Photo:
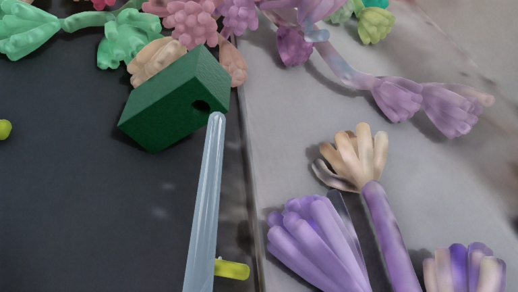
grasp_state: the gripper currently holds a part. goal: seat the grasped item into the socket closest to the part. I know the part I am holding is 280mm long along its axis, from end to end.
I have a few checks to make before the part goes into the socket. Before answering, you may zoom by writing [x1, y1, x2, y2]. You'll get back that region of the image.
[170, 100, 270, 200]
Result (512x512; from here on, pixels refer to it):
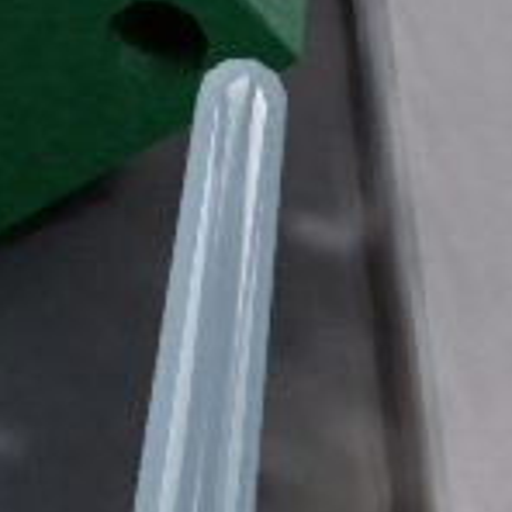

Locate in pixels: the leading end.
[243, 82]

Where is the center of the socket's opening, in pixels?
[156, 42]

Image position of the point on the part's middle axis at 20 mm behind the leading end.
[227, 224]

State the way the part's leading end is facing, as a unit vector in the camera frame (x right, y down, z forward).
[-0.03, -0.56, 0.83]

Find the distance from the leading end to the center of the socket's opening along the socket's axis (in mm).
1.6

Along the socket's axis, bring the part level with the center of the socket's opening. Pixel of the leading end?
[245, 69]

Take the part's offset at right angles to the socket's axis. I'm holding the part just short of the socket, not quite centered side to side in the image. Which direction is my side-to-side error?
Rightward.

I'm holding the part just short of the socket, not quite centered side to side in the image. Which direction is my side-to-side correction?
Leftward.

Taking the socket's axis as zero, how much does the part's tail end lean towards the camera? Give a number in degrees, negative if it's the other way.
+9.1

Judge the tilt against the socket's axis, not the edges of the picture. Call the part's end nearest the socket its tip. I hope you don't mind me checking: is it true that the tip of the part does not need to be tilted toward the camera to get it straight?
No

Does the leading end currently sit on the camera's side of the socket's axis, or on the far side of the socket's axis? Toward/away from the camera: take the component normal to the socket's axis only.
Far side

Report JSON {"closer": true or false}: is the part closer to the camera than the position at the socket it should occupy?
{"closer": false}
